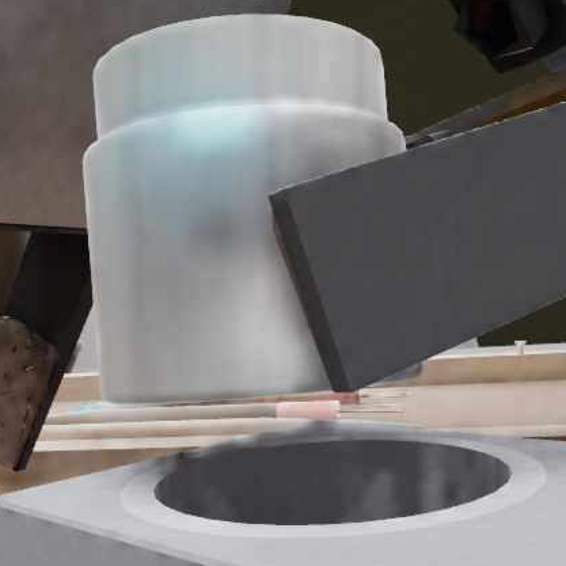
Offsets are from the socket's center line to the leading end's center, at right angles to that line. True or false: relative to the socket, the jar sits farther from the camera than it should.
True

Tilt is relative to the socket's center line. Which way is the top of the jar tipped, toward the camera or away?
away

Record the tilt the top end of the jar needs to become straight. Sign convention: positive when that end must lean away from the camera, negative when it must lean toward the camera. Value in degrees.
-4°

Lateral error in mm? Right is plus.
-9 mm
